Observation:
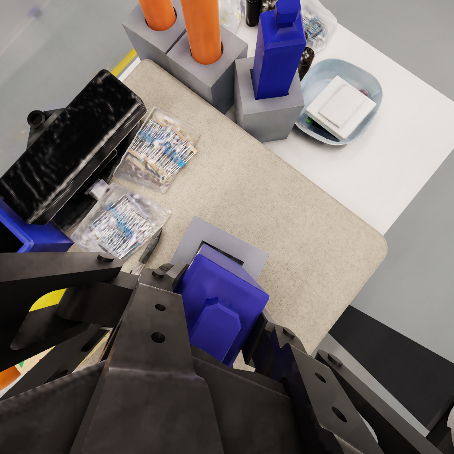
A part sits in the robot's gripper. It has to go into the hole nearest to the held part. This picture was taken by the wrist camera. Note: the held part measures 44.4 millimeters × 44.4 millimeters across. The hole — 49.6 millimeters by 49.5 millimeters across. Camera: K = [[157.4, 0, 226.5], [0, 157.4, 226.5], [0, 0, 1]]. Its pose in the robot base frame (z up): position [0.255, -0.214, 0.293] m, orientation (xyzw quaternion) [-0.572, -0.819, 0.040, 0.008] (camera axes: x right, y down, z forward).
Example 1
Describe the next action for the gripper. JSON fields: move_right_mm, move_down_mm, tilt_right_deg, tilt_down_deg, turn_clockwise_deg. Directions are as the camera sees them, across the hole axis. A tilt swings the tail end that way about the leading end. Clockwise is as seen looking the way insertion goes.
{"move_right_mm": 0.1, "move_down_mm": 0.2, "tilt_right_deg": -8, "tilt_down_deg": -2, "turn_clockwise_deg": -4}
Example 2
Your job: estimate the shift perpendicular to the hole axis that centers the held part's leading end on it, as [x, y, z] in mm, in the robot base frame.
[0.1, 0.2, 0.0]
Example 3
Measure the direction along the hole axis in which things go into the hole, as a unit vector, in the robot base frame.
[0.00, 0.00, -1.00]
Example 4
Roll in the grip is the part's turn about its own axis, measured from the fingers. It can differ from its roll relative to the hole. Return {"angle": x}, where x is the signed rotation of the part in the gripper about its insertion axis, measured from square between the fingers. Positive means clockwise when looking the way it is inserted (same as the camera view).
{"angle": 5}
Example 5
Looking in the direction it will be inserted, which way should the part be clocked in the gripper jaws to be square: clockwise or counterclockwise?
Counterclockwise
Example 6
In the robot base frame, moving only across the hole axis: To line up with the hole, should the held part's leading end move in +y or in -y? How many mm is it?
0 mm
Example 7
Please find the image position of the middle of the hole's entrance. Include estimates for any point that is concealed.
(212, 272)
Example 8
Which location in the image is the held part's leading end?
(211, 273)
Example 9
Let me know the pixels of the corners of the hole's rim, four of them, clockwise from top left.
(201, 240), (244, 261), (222, 306), (179, 283)
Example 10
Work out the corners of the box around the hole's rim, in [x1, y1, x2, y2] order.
[179, 240, 244, 306]
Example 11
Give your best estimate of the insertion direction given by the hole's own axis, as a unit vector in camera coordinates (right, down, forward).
[0.03, 0.07, 1.00]
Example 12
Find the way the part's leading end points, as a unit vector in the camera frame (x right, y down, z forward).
[-0.11, 0.04, 0.99]
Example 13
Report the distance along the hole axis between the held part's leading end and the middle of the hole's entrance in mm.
Can't tell exactly from nearly end-on: roughly 0 to 15 mm. A side view would help.
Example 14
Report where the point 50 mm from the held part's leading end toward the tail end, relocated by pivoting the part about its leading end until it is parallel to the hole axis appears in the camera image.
(201, 290)
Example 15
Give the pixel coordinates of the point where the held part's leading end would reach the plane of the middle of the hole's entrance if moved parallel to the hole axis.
(211, 272)
